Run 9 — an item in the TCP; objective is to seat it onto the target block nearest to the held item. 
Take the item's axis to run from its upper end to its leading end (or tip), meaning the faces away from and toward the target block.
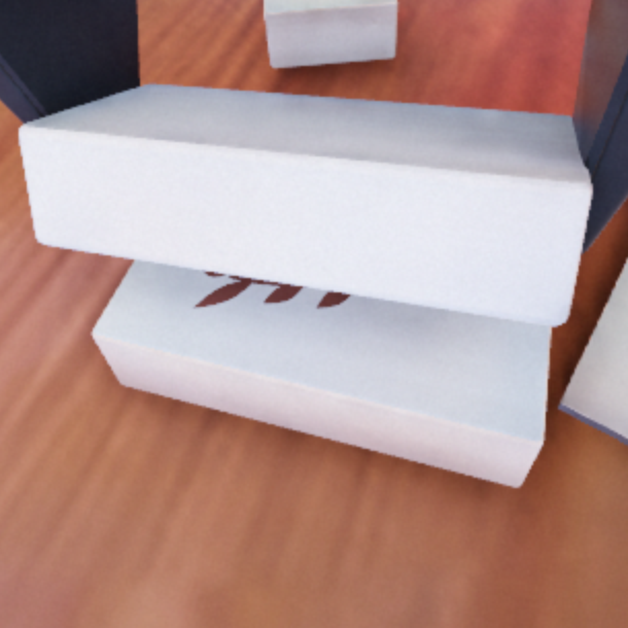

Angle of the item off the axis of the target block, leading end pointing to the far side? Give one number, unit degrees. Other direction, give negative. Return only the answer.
-26

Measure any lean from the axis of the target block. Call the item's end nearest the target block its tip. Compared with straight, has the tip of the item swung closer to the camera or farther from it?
closer

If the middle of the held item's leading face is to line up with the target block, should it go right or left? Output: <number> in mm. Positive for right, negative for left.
2

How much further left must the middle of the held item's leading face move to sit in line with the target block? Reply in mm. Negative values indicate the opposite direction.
-2

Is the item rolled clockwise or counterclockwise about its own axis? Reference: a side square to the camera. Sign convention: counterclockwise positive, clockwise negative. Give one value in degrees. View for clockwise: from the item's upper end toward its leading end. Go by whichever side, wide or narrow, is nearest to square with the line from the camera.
-18

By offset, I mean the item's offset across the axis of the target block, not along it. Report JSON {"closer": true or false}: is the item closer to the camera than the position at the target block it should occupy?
{"closer": false}

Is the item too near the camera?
No
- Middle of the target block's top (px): (328, 293)
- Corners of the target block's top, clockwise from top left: (176, 184), (558, 252), (546, 448), (85, 335)
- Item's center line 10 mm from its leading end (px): (309, 159)
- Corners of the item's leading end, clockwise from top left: (30, 246), (155, 175), (559, 223), (568, 333)
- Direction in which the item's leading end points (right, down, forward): [-0.01, 0.92, 0.38]
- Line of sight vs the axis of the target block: 35 degrees
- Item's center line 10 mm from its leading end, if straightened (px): (303, 178)
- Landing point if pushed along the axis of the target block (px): (314, 290)
